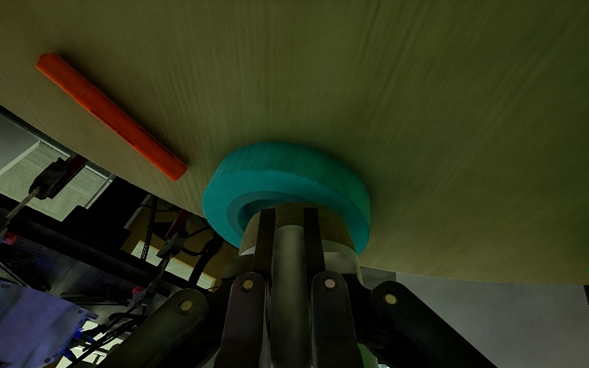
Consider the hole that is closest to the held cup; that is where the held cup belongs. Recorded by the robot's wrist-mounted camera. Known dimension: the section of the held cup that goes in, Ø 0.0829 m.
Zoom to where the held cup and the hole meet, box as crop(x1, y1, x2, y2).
crop(130, 38, 460, 368)
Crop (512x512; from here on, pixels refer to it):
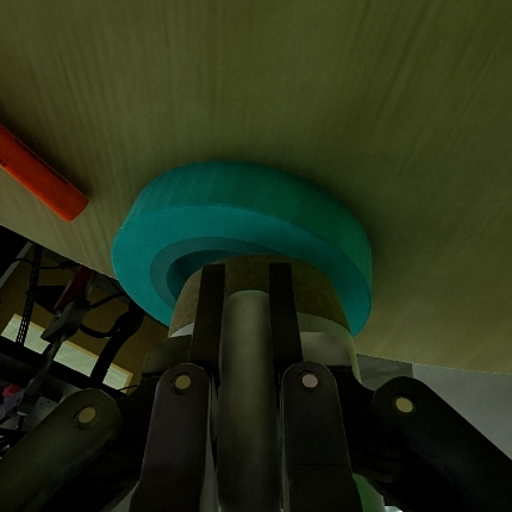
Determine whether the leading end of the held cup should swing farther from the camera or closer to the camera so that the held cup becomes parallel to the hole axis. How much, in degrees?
2.7° farther
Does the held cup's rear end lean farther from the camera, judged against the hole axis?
yes
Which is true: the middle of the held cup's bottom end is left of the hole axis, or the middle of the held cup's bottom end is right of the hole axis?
right
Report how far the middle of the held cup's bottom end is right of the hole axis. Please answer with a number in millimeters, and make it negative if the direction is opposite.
10
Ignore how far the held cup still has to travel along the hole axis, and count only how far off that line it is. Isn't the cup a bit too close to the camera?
Yes
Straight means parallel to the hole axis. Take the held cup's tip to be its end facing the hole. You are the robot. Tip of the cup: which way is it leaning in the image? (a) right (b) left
b
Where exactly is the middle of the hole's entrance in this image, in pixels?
[236, 296]
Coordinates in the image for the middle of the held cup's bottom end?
[257, 292]
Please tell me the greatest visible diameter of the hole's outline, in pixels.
147
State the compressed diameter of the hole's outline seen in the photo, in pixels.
77
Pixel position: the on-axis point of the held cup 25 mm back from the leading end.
[259, 339]
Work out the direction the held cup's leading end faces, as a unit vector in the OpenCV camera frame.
[-0.03, -0.80, 0.60]
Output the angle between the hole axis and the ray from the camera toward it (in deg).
59.3
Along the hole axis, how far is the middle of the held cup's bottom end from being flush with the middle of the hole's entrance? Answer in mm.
10 mm
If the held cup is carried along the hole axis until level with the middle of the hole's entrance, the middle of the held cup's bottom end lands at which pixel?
[260, 276]
